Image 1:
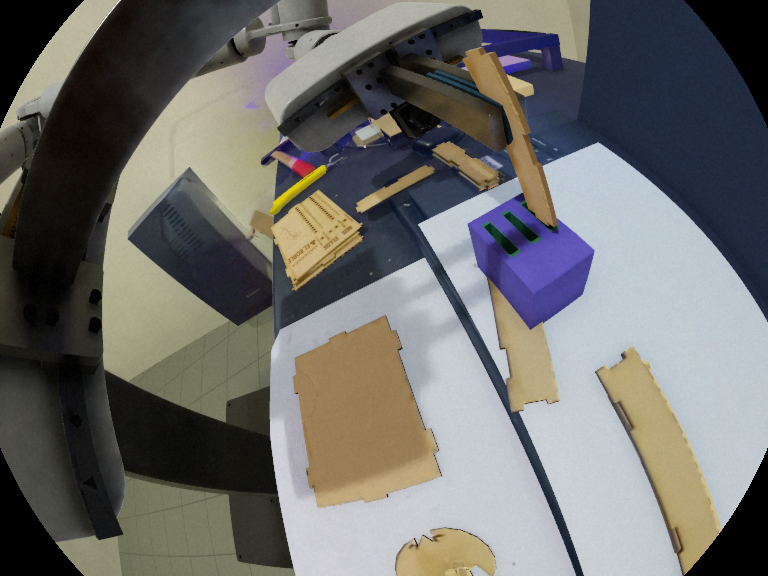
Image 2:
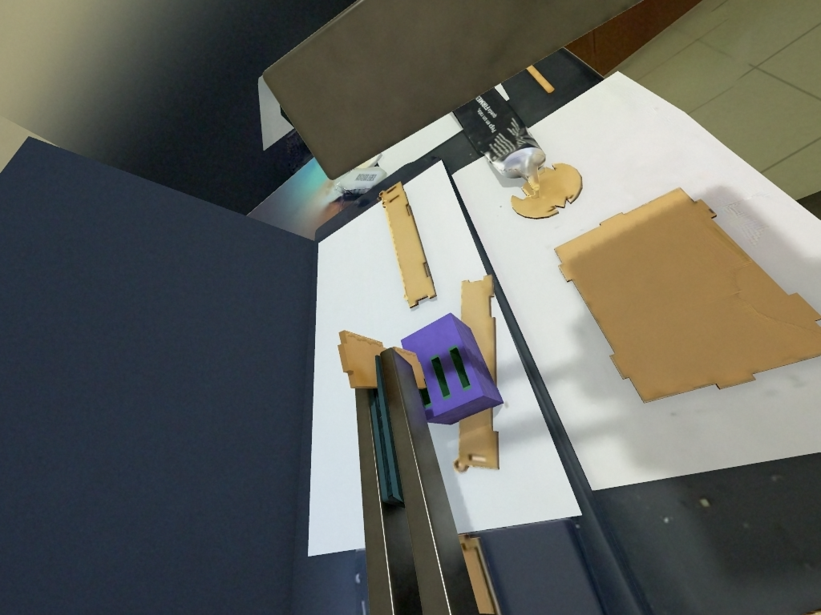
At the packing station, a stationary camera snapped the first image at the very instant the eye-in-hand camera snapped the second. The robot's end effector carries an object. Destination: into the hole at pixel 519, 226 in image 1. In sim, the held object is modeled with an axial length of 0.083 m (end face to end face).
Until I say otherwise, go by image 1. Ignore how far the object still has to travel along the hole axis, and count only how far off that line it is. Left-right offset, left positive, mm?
-12.3 mm

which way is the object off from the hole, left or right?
right

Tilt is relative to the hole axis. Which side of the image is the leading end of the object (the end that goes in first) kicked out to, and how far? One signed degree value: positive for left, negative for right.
-12.7°

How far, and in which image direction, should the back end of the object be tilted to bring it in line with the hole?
12.7° to the right

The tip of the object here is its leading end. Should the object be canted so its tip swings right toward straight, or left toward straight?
Left

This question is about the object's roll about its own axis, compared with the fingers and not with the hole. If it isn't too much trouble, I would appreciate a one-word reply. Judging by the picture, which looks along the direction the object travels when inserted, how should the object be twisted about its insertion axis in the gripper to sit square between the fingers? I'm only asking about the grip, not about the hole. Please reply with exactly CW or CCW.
CCW

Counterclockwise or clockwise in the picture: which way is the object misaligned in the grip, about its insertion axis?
clockwise

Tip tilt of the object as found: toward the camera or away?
As found, the tip is tilted 3.8° toward the camera.

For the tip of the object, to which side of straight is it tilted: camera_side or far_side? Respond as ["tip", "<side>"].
["tip", "camera_side"]
